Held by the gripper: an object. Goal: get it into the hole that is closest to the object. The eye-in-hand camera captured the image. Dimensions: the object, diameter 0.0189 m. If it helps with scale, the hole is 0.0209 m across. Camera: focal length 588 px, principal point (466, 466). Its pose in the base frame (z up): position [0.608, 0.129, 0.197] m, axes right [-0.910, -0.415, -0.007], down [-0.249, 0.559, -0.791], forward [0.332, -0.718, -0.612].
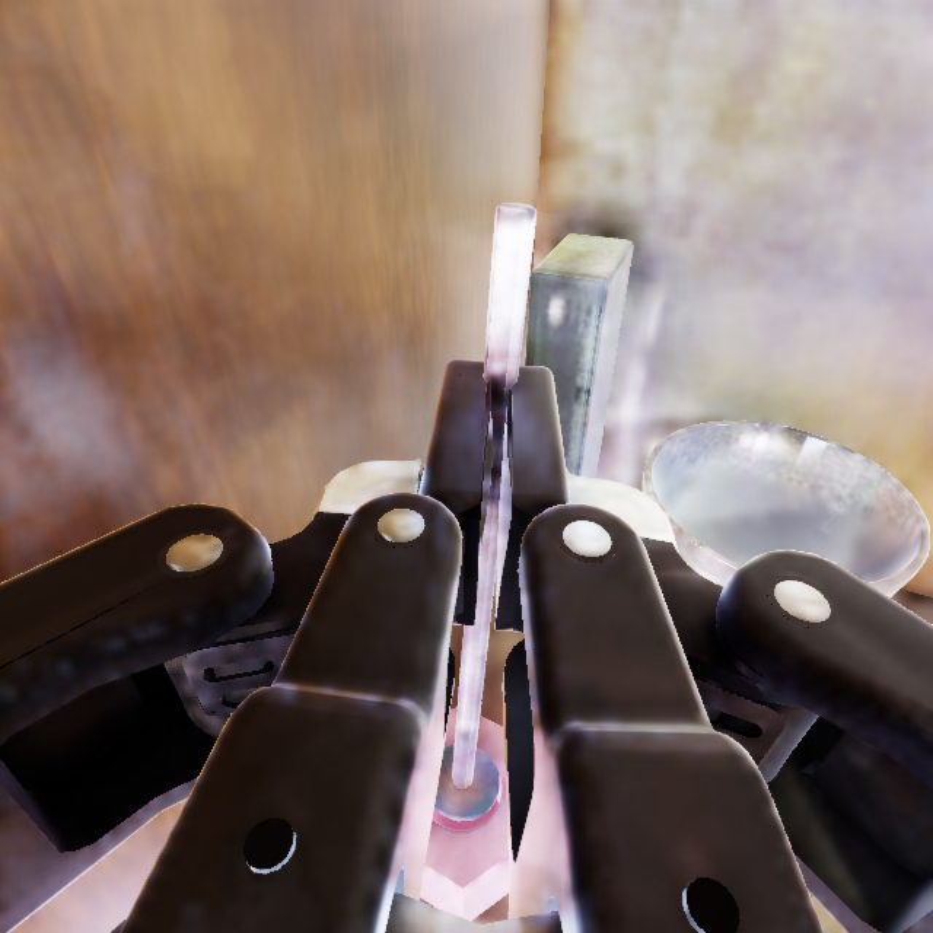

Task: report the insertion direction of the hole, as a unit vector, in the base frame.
[0.00, 0.00, -1.00]
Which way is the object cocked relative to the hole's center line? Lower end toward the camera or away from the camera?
Toward
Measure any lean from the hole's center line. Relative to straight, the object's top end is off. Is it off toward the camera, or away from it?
away
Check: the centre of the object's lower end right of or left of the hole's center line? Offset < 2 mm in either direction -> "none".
none
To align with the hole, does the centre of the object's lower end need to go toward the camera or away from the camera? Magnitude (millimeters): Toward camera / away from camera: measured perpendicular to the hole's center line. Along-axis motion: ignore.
0.1 mm away
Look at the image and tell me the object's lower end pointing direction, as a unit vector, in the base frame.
[0.02, 0.10, -1.00]
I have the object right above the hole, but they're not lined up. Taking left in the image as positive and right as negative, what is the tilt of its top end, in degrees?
-4°
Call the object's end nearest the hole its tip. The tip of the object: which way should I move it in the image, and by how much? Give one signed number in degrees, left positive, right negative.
-4°
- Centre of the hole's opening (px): (461, 786)
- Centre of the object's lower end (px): (461, 782)
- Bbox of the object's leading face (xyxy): [424, 747, 499, 822]
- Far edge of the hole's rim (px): (459, 745)
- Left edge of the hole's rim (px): (420, 787)
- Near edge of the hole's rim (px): (462, 831)
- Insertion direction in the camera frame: [0.01, 0.79, 0.61]
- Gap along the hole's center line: 2.1 mm
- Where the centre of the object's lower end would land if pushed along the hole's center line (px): (462, 786)
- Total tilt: 6°
